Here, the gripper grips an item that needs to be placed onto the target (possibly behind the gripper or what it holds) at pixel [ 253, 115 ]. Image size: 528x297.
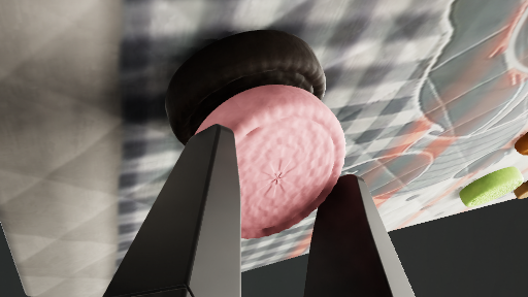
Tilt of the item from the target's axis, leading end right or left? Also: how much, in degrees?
12° left
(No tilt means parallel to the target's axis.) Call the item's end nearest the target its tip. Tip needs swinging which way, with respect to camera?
Toward the camera.
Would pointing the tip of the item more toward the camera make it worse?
No
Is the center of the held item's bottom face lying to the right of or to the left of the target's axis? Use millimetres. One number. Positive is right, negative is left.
-2.2
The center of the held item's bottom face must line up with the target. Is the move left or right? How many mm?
2.2 mm right
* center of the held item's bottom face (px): (259, 154)
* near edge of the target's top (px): (237, 71)
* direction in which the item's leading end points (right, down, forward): [-0.42, -0.53, 0.73]
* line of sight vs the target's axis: 60°
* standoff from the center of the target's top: 11.1 mm
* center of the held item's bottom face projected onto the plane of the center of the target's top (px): (245, 118)
